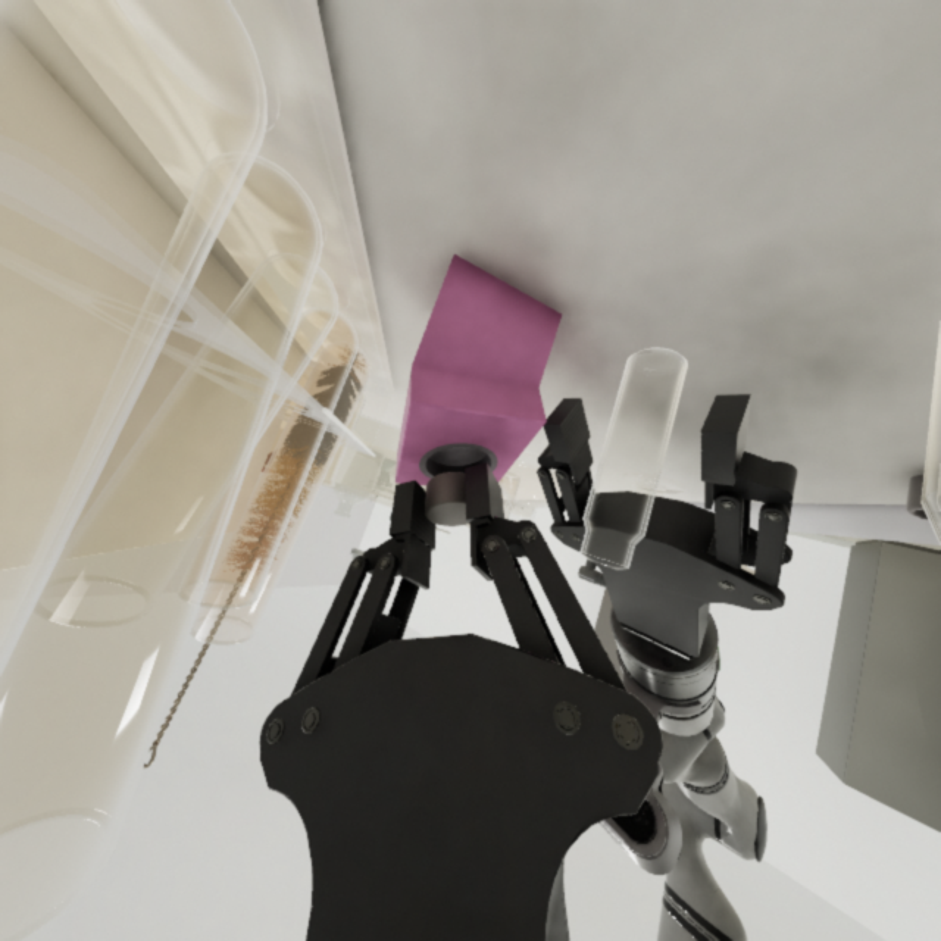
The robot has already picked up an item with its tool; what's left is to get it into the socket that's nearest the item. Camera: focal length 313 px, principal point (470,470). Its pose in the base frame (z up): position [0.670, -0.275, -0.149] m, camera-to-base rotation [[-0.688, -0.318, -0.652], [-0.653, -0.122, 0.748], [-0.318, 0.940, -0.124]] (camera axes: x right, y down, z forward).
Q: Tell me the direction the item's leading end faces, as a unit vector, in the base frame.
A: [-0.07, 0.55, -0.83]
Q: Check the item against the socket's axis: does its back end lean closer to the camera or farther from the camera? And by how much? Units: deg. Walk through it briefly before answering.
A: If it were straight, the item would be seen about 63° from end-on
It's seen about 59° from end-on
Its back end leans 63 - 59 = 4° closer to the camera, so its leading end points farther from the camera
So: closer, 4 deg
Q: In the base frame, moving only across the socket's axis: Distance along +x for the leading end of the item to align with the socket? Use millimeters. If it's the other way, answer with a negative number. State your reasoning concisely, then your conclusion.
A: Move right ≈ 2.4 mm, along [-0.70, -0.61, -0.36]
Move farther from the camera ≈ -0.1 mm, along [-0.71, 0.60, 0.36]
x: 2.4 × -0.7 + -0.1 × -0.71 = -1.6 mm
So: -1.6
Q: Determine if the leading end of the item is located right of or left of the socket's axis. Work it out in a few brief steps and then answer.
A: Leading end at (453,486), socket at (458,465)
Gap along the axis ≈ 8.8 mm
Pushed straight in, it lands at (452,465)
Its miss has a component of 6.1 px left
Scale that way ≈ 2.56 px/mm
Offset = 6.1 / 2.56 = 2.4 mm
So: left
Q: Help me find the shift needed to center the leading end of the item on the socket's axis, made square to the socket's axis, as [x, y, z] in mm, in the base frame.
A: [-1.6, -1.5, -0.9]
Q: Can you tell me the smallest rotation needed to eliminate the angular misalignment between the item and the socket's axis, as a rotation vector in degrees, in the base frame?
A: [-2, -4, -2]
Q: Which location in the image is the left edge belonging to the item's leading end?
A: (426,486)
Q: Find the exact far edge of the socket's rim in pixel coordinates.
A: (459,480)
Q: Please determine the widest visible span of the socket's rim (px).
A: 66 px
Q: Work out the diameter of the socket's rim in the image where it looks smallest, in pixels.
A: 33 px
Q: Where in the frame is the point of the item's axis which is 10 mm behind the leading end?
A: (453,509)
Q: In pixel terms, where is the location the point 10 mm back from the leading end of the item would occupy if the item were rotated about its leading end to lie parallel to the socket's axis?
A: (454,510)
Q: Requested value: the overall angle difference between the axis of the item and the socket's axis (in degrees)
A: 5 deg
